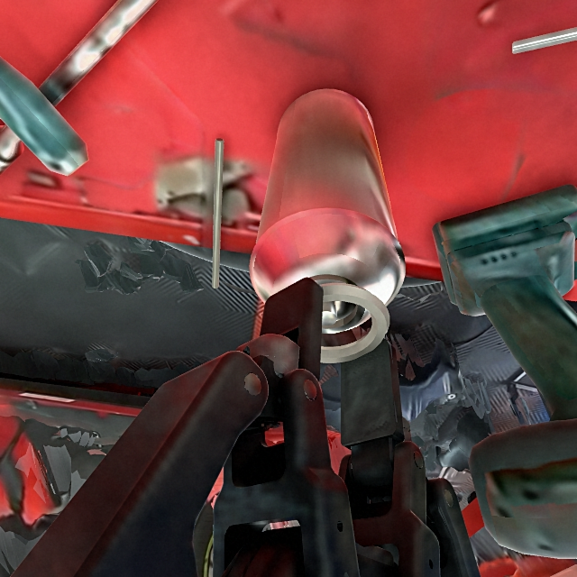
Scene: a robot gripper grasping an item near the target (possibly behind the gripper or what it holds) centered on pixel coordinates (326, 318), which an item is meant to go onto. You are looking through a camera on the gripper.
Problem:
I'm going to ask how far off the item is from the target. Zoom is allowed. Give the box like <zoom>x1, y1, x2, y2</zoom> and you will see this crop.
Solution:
<zoom>240, 250, 410, 420</zoom>
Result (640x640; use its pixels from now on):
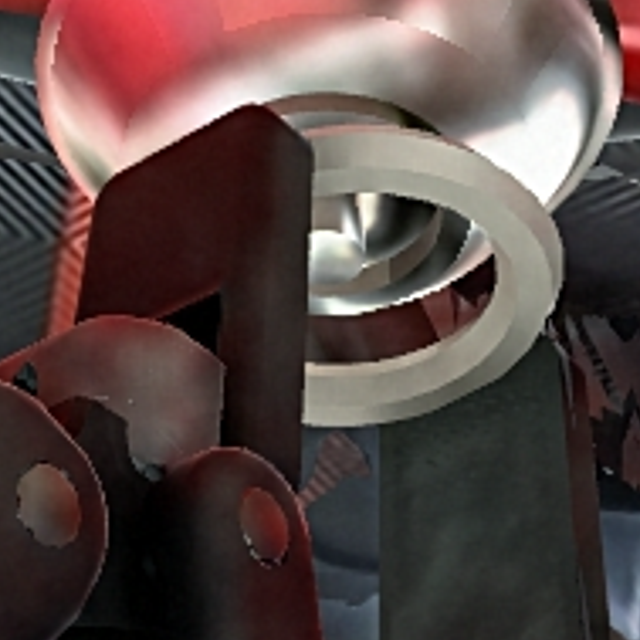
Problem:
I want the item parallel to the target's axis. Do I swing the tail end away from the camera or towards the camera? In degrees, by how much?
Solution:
Towards, 2°
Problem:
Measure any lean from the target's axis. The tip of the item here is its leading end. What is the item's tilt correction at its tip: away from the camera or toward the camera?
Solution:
The tip needs 2° away from the camera.
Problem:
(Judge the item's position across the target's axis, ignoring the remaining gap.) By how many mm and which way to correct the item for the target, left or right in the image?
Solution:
2.2 mm left
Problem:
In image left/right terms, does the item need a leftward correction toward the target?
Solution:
Yes
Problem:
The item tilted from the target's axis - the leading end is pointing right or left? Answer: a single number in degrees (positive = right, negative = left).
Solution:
-3
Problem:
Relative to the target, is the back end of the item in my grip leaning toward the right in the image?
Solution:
Yes
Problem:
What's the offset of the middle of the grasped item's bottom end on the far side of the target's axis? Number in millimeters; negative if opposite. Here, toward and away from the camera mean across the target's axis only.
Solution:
-2.2
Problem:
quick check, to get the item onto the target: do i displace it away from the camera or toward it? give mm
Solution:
away from the camera, 2.2 mm
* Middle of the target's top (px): (325, 259)
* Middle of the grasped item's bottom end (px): (347, 264)
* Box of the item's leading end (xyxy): [147, 118, 550, 387]
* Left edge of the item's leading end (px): (147, 274)
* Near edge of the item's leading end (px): (347, 117)
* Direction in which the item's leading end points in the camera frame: [0.00, -0.69, 0.72]
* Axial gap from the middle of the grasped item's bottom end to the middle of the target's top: 2.9 mm
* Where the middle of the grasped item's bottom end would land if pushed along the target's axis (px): (347, 243)
